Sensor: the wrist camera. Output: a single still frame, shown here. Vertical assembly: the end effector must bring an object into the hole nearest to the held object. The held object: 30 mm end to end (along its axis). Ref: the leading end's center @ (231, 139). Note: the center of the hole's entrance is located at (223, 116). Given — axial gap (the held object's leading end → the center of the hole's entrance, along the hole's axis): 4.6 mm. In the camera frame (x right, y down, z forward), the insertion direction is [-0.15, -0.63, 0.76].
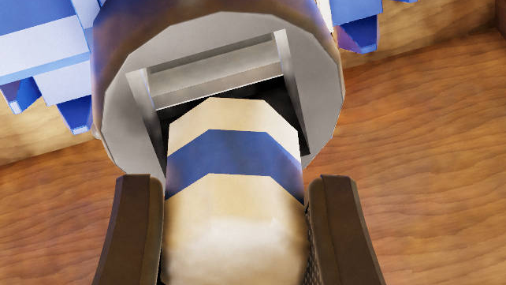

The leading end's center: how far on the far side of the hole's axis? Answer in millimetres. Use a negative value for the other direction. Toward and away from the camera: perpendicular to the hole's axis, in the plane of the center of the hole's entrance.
1.8

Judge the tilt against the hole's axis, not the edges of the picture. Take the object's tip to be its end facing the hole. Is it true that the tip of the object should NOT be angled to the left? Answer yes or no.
no

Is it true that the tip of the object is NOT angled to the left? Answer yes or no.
yes
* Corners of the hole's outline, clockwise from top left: (124, 73), (285, 27), (311, 154), (170, 193)
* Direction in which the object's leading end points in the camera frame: [0.00, -0.64, 0.76]
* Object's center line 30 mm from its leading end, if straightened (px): (265, 271)
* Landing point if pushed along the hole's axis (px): (226, 123)
